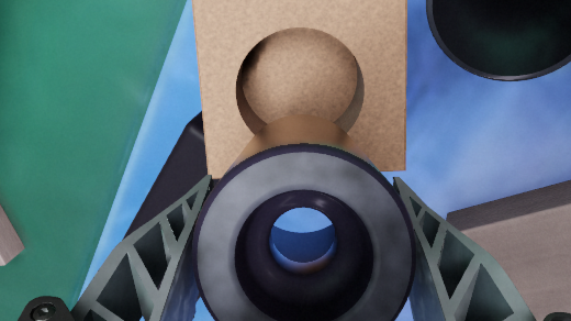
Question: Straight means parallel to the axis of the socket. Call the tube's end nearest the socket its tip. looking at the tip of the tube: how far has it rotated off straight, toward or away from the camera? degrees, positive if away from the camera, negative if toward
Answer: +12°

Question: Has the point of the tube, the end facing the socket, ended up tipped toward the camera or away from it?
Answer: Away from it

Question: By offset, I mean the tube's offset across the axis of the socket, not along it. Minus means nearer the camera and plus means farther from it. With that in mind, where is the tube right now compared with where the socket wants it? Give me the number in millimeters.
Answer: +34.8 mm

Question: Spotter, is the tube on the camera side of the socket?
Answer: No
